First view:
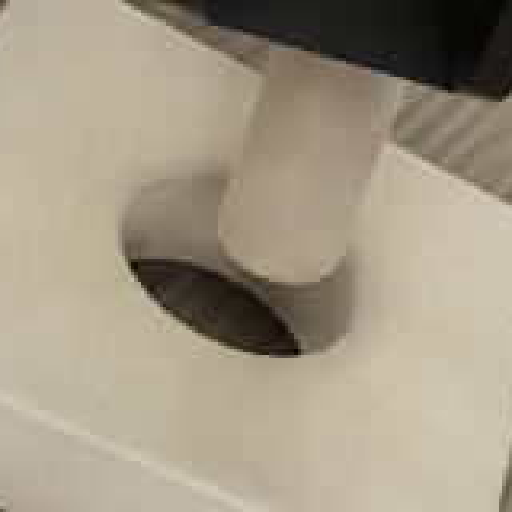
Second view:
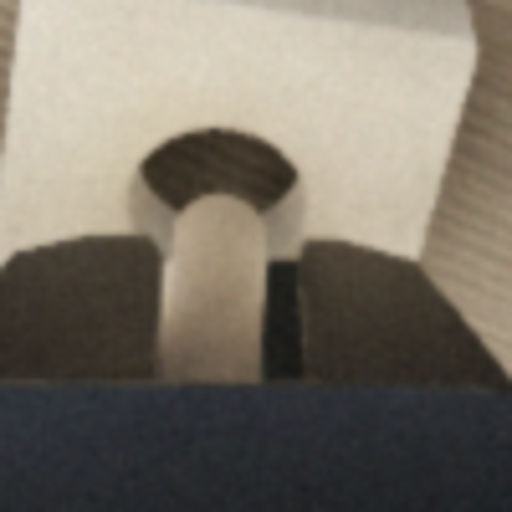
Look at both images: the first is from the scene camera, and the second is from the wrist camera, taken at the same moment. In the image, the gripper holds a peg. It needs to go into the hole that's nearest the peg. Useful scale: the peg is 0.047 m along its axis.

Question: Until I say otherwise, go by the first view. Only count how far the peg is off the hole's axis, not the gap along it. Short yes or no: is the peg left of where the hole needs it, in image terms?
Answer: No
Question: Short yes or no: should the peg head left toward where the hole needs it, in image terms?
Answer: Yes
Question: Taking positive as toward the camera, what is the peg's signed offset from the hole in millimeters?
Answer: -1 mm
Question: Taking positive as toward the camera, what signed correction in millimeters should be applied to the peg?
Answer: +1 mm
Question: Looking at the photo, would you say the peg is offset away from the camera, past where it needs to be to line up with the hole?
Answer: Yes
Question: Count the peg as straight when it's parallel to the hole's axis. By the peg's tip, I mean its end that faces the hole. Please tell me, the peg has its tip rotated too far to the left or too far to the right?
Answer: Too far to the right.
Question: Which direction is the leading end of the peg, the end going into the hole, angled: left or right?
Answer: right
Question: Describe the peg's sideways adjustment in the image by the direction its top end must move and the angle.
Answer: Right, 8°
